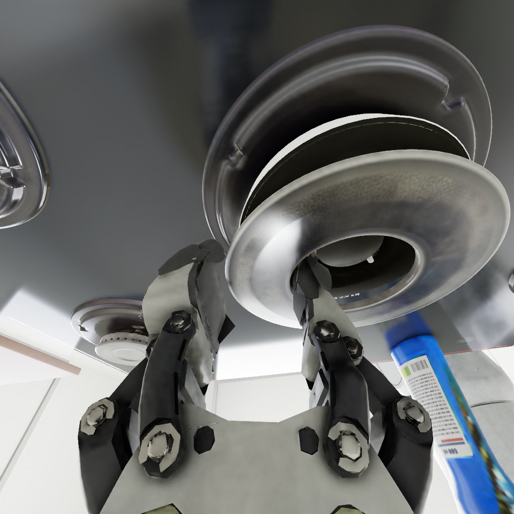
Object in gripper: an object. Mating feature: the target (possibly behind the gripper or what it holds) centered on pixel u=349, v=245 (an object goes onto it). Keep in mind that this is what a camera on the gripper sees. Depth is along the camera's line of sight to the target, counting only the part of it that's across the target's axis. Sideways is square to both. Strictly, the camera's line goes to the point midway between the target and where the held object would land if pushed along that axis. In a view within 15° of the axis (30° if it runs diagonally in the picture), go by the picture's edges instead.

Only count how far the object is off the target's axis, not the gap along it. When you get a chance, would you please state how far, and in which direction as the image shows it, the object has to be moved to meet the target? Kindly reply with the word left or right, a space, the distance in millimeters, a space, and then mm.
right 6.4 mm

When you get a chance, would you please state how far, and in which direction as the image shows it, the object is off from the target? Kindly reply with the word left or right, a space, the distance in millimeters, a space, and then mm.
left 6.4 mm

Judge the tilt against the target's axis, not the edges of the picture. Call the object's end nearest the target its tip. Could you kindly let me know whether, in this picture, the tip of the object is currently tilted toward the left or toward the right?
The tip is tilted toward the right.

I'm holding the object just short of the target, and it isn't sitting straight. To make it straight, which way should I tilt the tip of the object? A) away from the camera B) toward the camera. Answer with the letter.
A
